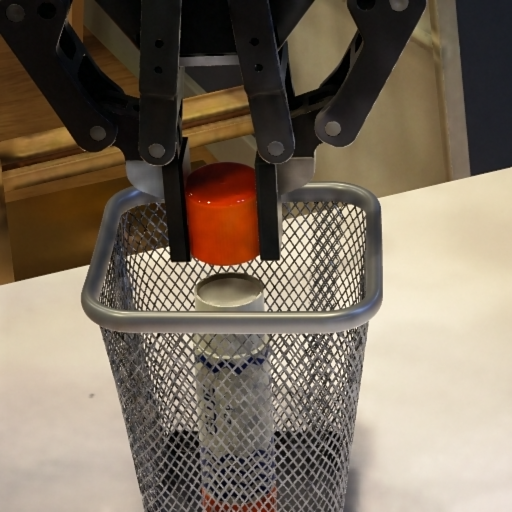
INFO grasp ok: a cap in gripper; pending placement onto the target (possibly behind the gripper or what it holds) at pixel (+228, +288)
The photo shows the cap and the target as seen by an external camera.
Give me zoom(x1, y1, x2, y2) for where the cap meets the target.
zoom(130, 140, 360, 370)
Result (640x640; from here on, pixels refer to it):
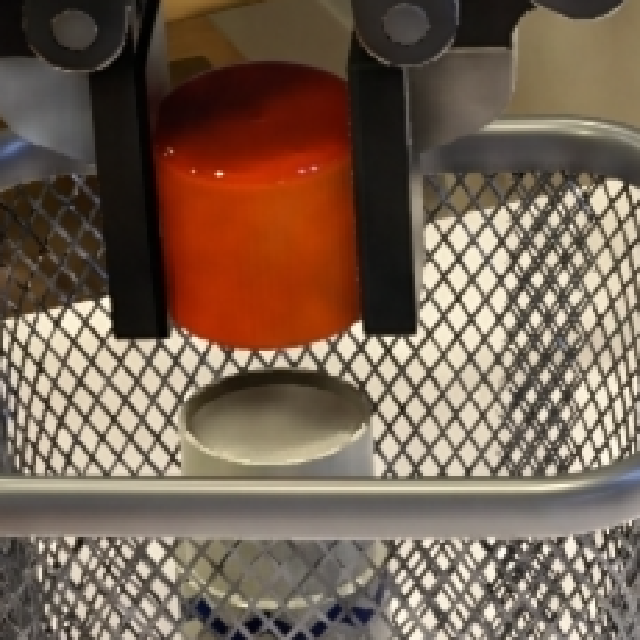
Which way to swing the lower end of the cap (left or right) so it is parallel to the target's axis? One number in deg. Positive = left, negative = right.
1
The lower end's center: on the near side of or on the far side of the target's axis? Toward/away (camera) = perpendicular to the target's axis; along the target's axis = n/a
far side
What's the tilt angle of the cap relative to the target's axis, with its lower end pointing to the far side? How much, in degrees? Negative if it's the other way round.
6
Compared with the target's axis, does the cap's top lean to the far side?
no
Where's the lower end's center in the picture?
(272, 286)
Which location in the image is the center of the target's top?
(275, 414)
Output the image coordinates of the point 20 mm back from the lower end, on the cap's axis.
(261, 148)
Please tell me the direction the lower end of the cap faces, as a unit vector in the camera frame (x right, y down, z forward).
[0.06, 0.82, 0.58]
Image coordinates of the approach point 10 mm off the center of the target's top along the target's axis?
(271, 342)
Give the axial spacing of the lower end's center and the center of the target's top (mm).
15.4 mm
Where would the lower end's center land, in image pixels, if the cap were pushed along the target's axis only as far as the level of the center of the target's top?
(278, 397)
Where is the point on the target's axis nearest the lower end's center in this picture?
(269, 303)
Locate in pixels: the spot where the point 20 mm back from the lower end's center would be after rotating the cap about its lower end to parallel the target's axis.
(264, 138)
